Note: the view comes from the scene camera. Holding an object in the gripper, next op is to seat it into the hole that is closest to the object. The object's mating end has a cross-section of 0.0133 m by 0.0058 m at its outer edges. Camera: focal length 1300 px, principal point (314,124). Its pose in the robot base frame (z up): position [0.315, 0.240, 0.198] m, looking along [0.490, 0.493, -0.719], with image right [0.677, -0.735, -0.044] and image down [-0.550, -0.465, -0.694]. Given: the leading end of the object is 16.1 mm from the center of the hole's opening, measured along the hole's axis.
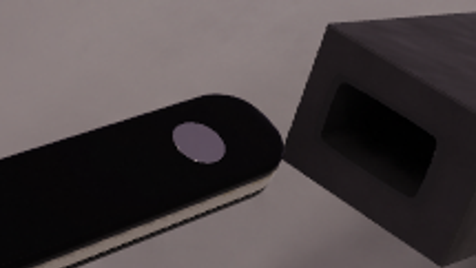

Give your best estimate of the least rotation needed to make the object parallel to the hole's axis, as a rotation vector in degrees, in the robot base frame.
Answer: [1, 10, 1]
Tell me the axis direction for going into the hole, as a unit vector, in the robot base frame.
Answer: [0.85, 0.00, -0.52]
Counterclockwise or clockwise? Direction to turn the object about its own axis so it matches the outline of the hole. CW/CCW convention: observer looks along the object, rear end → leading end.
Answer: counterclockwise
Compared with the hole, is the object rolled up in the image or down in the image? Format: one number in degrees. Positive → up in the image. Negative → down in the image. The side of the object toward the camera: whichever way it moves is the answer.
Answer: -15
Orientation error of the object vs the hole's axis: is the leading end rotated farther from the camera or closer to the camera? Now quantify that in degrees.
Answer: 7 degrees closer
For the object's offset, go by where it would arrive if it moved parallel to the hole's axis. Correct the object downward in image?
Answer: Yes
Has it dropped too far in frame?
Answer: No
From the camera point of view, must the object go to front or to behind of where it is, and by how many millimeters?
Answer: To front, 5.0 mm
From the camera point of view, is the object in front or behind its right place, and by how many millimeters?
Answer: Behind, 5.0 mm
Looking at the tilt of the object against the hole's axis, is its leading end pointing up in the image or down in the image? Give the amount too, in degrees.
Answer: 7 degrees up
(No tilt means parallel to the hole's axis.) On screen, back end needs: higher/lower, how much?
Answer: Higher, 7°
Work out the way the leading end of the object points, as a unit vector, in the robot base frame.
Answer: [0.93, -0.03, -0.37]
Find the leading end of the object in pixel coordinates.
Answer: (264,133)
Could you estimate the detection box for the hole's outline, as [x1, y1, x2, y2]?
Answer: [318, 77, 440, 202]
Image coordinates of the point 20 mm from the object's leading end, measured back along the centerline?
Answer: (140,176)
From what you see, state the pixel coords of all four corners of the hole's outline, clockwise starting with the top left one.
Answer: (340,77), (440,139), (414,202), (318,139)
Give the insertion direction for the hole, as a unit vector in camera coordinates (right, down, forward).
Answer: [0.60, -0.11, 0.79]
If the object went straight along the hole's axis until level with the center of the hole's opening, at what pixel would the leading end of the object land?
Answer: (341,119)
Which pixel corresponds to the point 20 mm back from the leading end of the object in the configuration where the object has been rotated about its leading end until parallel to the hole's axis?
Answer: (150,153)
